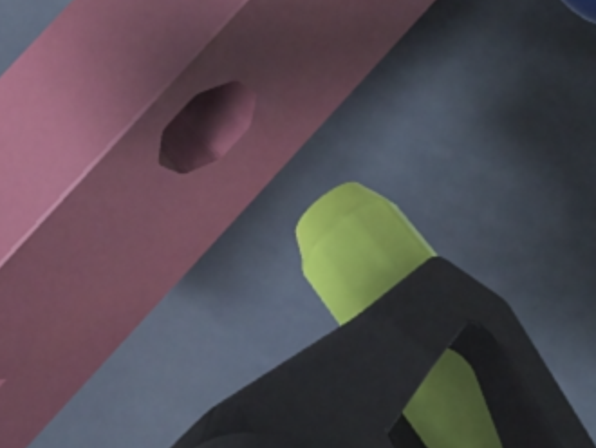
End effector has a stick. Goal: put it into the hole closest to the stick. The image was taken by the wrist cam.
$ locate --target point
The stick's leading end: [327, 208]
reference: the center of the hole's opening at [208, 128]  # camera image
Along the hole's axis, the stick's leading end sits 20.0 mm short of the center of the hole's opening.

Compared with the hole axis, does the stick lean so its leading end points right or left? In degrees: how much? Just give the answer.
right, 5 degrees
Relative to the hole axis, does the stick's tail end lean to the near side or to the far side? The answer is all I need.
far side
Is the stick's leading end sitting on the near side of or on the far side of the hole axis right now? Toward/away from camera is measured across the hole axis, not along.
far side
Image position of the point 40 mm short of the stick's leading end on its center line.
[485, 413]
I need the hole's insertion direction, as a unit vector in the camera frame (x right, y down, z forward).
[-0.65, -0.56, 0.52]
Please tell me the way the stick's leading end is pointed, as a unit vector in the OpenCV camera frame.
[-0.59, -0.64, 0.49]
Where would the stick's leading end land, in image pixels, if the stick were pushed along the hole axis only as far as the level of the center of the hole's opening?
[258, 135]
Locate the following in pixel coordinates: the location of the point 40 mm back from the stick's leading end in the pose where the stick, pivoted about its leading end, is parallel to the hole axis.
[501, 394]
